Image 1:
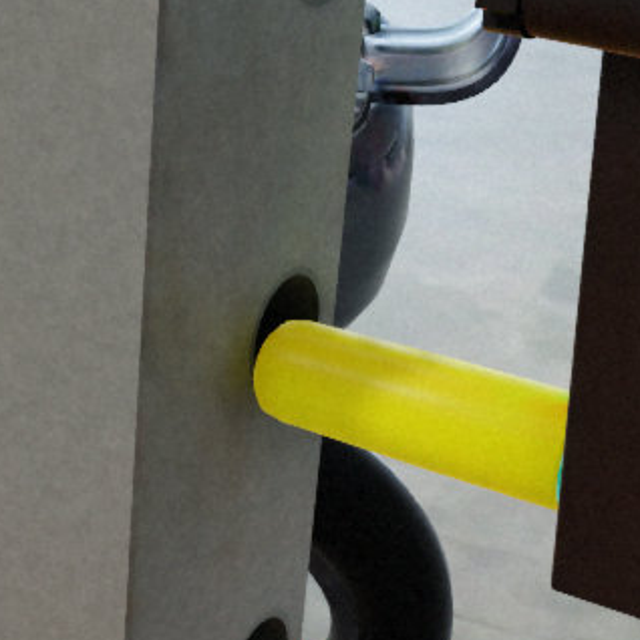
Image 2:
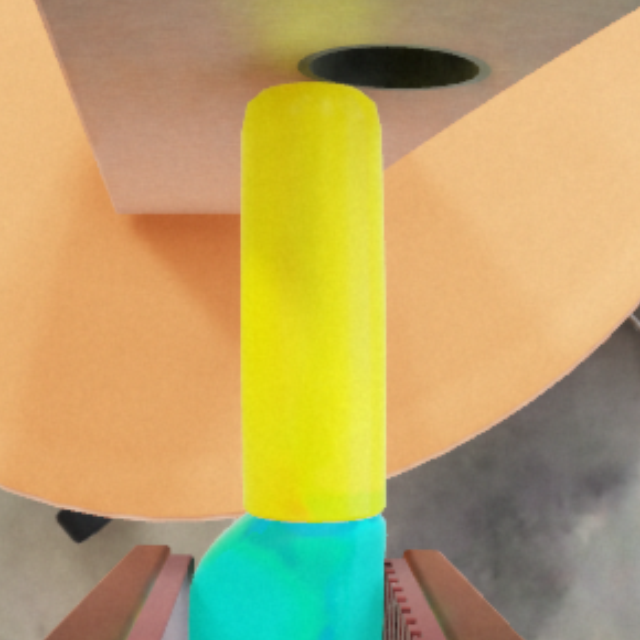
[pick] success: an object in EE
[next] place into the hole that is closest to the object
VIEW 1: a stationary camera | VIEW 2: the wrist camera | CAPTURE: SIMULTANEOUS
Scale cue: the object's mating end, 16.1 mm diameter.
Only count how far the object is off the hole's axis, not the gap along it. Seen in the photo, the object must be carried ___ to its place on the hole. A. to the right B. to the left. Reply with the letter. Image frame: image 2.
A
